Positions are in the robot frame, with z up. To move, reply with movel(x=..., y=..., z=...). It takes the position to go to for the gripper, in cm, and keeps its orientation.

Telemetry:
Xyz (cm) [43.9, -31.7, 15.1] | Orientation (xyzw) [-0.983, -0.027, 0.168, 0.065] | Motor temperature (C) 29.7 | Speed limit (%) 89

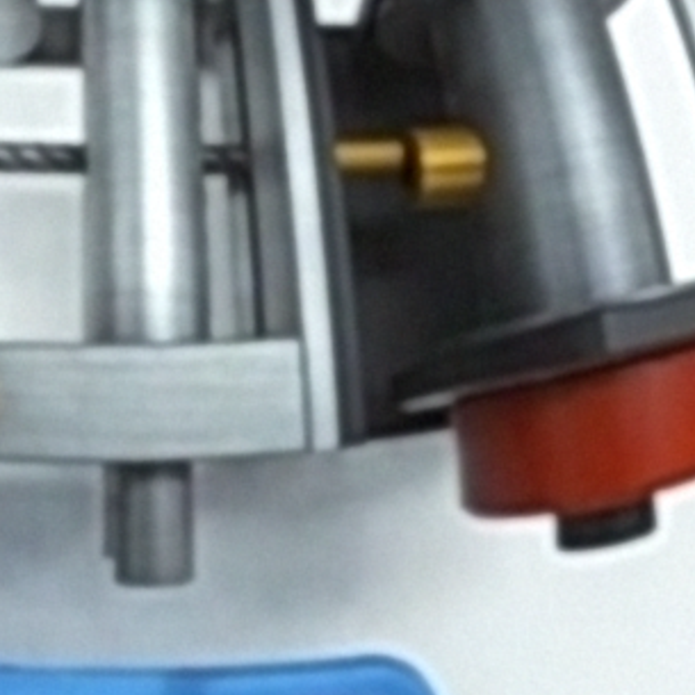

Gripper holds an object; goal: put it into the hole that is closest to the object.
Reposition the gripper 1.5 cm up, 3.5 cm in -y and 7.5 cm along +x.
movel(x=51.4, y=-35.2, z=16.6)
